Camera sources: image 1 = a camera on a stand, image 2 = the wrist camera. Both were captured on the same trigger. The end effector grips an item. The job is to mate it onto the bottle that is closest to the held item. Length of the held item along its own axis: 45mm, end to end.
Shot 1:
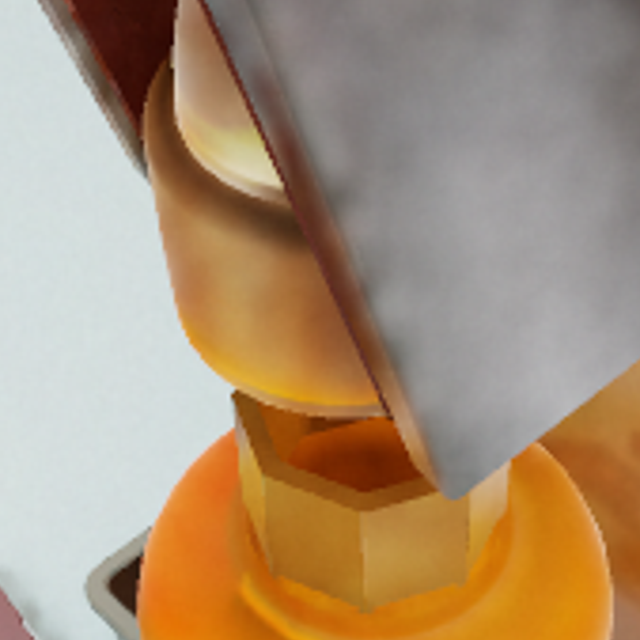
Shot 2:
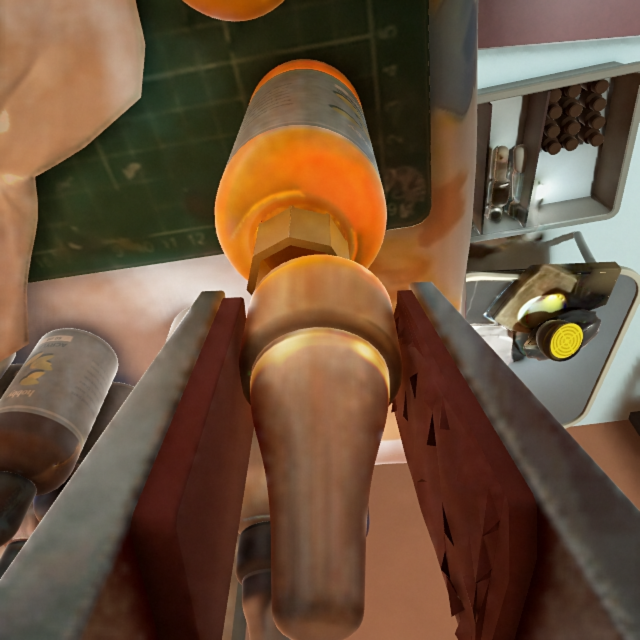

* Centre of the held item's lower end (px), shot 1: (358, 273)
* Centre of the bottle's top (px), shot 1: (371, 399)
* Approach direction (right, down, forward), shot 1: [0.04, 0.64, 0.77]
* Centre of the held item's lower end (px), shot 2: (320, 317)
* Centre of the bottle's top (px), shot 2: (298, 283)
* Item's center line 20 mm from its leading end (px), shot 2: (319, 409)
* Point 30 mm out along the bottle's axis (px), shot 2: (291, 427)
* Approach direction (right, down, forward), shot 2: [-0.01, -0.64, 0.77]
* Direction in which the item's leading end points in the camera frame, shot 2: [0.00, -0.58, 0.82]
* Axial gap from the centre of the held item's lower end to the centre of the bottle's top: 7.3 mm
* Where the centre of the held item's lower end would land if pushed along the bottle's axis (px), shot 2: (320, 290)
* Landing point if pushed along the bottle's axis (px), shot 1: (360, 354)

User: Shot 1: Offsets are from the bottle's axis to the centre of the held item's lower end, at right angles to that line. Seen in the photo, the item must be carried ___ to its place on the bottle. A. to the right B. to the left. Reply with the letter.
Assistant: A

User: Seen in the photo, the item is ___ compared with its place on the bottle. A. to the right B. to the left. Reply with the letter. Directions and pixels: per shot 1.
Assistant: B

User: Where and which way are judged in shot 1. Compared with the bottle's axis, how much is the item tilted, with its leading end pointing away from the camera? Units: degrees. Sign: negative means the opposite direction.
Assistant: 3

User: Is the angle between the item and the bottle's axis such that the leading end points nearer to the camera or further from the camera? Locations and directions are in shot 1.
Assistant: Further

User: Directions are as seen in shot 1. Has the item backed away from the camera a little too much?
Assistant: Yes

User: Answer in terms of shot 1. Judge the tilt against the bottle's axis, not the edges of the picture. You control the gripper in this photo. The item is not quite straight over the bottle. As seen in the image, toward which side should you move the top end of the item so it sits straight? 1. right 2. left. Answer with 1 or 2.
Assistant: 1

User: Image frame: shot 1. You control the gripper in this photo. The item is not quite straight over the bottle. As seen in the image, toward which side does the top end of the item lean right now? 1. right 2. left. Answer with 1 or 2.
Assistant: 2
